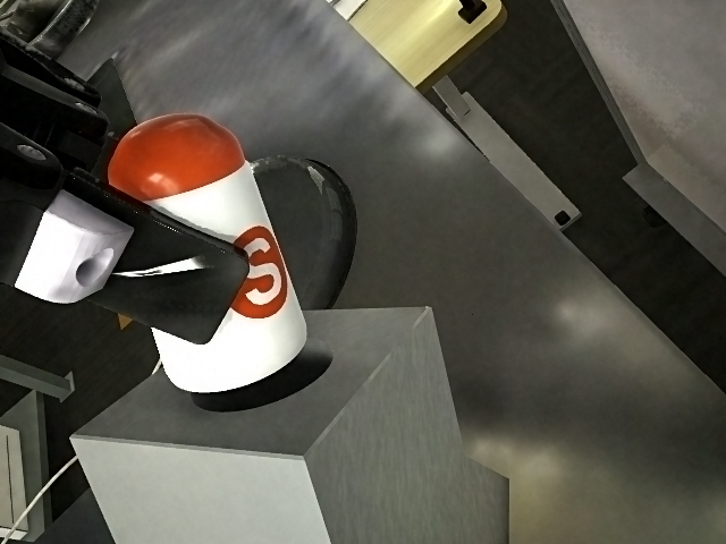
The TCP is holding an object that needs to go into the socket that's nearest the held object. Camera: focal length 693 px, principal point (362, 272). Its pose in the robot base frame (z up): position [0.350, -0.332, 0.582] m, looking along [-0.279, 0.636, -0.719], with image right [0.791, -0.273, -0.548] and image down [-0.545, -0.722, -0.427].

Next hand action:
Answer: Swing the object's rear end 5° further from the camera, pivoting on its leading end. Shift the object 4.0 mm to the right and 2.6 mm nearer to the camera. Then slide it straight in.
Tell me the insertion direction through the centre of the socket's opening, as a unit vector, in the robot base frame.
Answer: [-0.40, -0.53, -0.75]
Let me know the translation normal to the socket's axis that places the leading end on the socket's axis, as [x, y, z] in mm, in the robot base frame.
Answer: [4.3, -1.8, -1.0]
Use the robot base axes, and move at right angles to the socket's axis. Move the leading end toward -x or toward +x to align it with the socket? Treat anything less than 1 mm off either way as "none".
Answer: +x
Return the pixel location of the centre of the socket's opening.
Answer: (262, 371)
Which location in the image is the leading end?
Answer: (238, 351)
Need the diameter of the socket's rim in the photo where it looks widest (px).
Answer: 150 px
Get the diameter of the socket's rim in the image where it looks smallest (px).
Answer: 60 px
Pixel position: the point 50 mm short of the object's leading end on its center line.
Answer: (173, 156)
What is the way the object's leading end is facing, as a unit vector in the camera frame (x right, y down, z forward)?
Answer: [0.21, 0.89, 0.40]
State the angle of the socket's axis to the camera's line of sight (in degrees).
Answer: 66°
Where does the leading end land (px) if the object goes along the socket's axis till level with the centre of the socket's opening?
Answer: (245, 372)
